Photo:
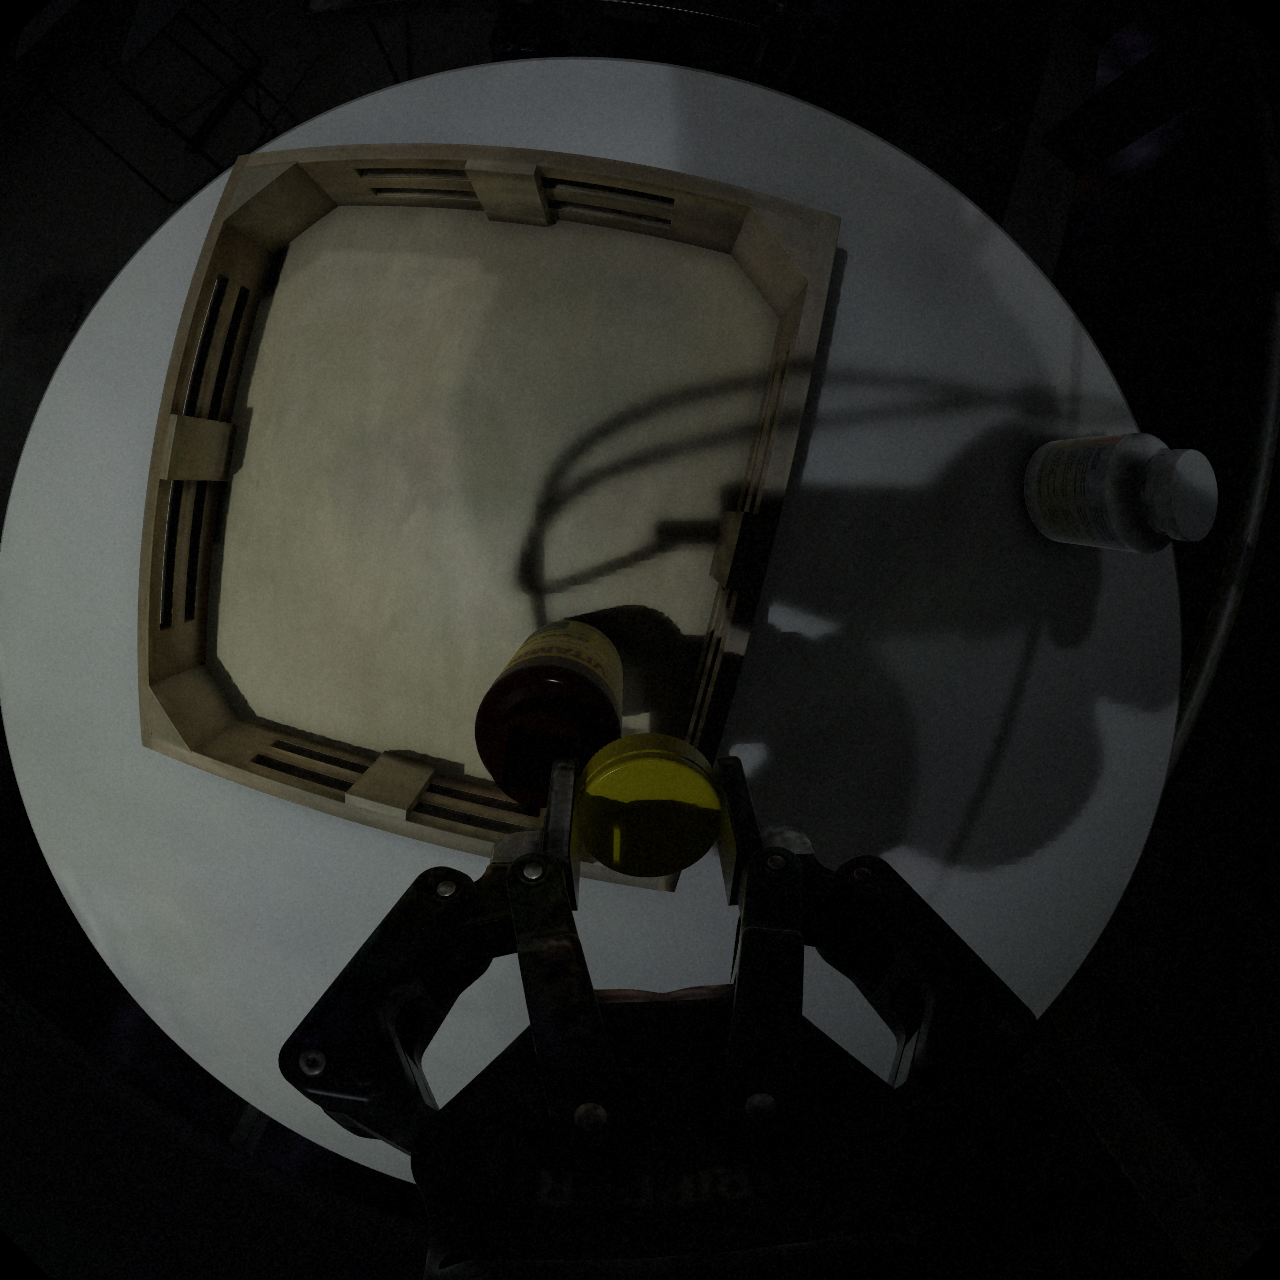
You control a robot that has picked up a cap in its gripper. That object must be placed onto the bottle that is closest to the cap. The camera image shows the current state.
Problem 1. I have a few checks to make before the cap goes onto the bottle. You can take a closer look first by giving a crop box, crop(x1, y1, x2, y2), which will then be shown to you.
crop(290, 450, 830, 990)
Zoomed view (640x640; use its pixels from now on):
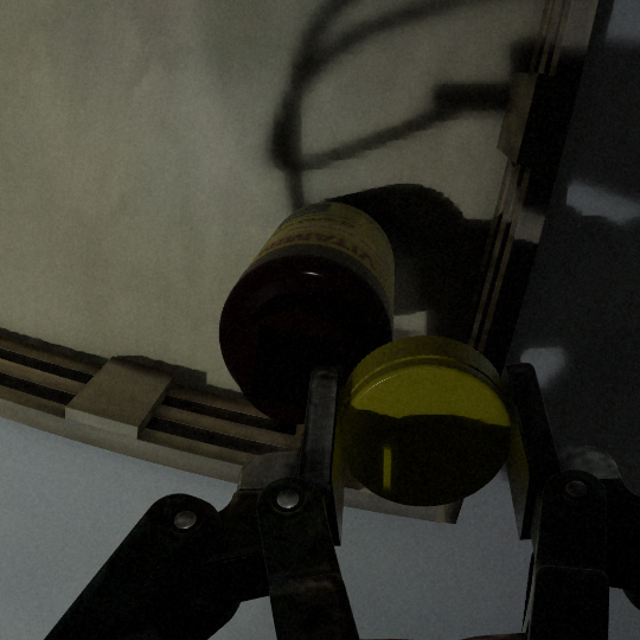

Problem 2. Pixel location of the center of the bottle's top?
(294,370)

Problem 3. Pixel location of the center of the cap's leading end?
(424,408)

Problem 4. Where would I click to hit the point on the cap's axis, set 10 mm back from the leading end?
(425,431)

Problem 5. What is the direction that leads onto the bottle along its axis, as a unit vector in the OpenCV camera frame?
[-0.02, -0.21, 0.98]

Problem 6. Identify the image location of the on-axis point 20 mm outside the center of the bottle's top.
(283,404)

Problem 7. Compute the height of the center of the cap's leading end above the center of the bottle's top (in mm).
14.6 mm

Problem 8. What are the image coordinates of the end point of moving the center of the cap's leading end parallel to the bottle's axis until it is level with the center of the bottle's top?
(422,383)

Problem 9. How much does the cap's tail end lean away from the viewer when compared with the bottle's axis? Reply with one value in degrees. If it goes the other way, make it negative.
5

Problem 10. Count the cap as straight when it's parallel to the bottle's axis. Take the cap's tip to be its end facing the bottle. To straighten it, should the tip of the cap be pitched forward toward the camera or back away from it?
The tip should be pitched back away from the camera.
